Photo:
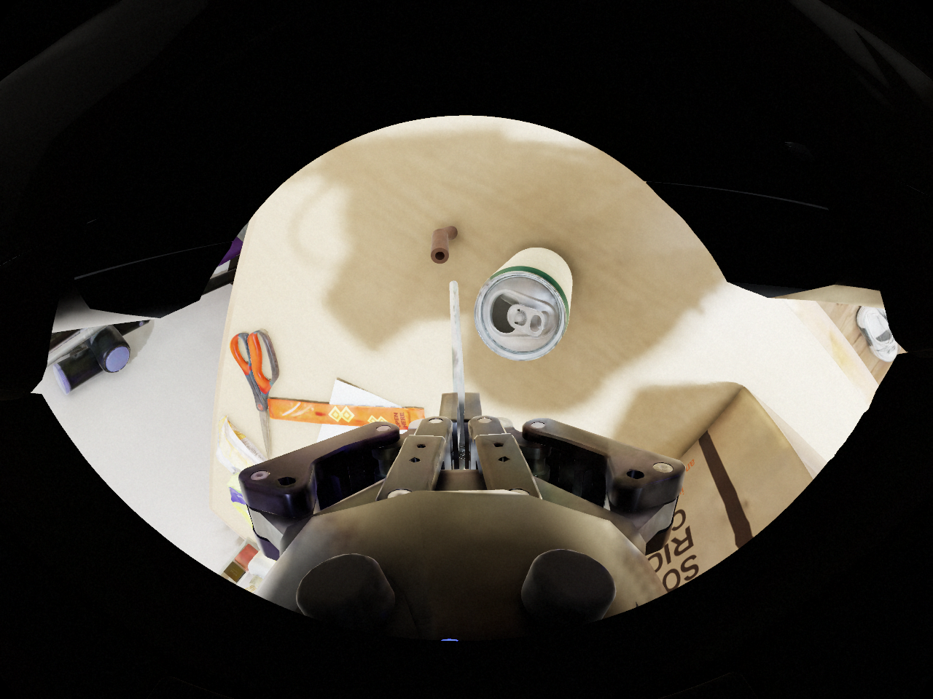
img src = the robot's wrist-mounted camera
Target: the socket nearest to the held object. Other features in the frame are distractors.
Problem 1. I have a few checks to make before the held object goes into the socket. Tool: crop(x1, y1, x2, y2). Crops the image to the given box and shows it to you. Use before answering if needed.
crop(390, 220, 490, 320)
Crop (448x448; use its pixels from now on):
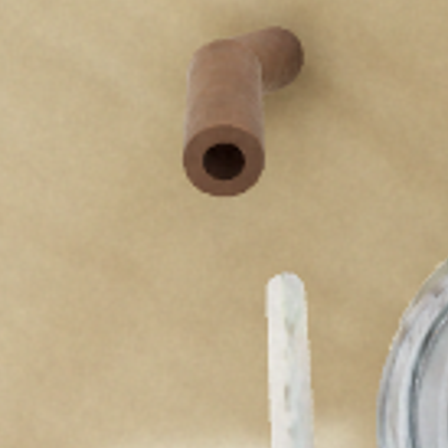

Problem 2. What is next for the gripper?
Shift the held object 9 mm left and 16 mm toward the camera. Then guide it straight in.

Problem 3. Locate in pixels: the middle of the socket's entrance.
(223, 161)

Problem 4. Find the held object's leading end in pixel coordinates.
(285, 289)

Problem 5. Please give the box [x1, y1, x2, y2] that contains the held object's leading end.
[267, 273, 304, 305]

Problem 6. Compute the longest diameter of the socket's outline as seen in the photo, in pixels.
42 px

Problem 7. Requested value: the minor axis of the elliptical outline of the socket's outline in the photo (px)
38 px

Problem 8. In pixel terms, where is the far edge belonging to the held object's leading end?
(286, 305)

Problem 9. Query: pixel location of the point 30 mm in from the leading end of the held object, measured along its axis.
(290, 396)

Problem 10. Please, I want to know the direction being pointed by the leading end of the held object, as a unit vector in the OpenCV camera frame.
[-0.05, -0.64, 0.77]

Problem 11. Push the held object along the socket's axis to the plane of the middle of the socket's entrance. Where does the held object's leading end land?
(283, 247)

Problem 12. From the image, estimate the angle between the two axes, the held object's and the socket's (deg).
0.5°
